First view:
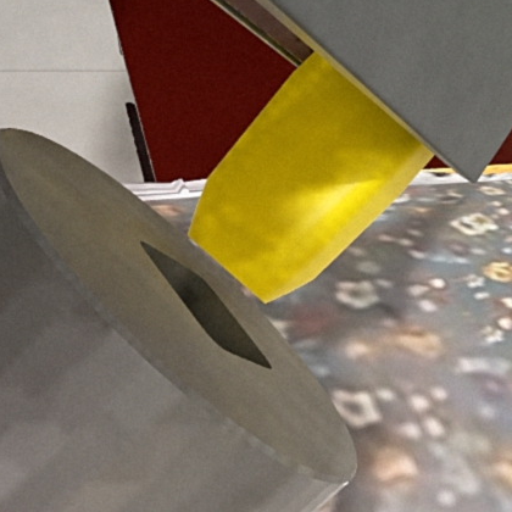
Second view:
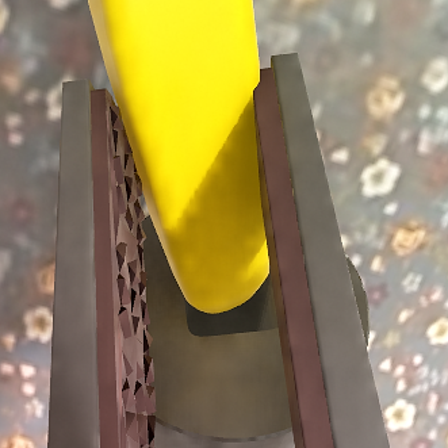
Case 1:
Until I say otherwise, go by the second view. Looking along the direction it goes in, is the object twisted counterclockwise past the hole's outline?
Yes.
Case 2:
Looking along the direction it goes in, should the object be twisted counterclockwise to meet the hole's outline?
No.
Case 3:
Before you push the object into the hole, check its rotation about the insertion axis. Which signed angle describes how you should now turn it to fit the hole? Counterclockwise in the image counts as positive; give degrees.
-16.3°
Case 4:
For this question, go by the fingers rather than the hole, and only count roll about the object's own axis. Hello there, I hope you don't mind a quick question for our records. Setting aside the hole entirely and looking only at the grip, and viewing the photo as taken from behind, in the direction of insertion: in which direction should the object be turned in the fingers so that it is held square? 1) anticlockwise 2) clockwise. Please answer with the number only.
2
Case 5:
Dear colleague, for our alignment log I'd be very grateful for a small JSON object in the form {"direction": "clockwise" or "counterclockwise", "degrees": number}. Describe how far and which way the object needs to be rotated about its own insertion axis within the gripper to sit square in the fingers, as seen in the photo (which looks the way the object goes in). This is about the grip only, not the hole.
{"direction": "clockwise", "degrees": 19.8}
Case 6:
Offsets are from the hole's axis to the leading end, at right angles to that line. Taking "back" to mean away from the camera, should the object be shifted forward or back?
back
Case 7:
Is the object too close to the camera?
Yes.
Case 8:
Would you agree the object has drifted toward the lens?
Yes
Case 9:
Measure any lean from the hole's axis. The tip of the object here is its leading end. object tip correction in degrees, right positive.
-9.4
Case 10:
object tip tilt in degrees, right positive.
9.4
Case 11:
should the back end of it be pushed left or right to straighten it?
right
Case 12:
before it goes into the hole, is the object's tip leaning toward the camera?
yes
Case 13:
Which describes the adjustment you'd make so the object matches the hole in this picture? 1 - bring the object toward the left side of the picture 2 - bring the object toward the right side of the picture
2
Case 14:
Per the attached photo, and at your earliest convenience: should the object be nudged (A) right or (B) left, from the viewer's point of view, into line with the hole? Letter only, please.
A
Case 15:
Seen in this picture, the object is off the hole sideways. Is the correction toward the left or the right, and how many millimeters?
Toward the right, 1.9 mm
